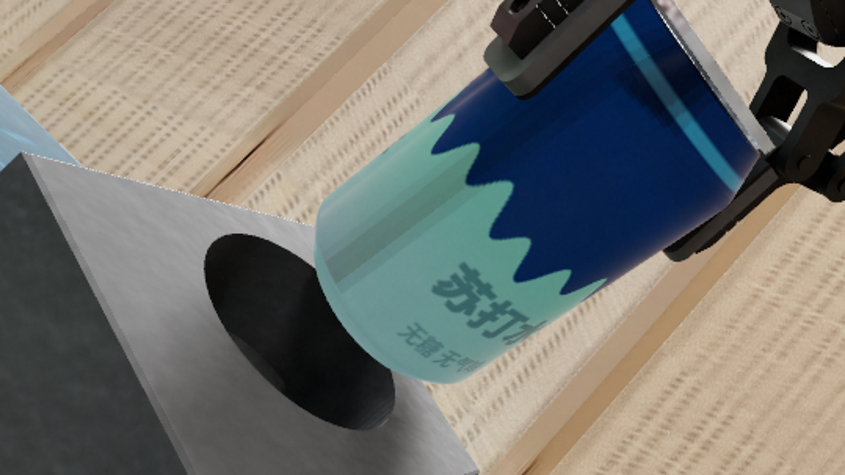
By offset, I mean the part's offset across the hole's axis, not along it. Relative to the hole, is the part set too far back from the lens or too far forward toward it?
Too far back from the lens, 11.6 mm.

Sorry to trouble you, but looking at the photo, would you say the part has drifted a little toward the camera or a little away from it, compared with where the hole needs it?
away

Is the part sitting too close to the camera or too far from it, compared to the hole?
Too far

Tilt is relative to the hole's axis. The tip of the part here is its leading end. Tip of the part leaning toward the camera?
No

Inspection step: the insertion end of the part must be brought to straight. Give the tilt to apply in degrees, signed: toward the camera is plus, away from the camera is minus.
8°

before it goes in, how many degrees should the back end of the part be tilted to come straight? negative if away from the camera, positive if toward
-8°

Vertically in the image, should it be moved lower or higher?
Higher

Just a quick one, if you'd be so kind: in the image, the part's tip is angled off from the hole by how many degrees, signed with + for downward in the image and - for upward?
-4°

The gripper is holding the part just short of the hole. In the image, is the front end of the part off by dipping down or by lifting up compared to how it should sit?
up
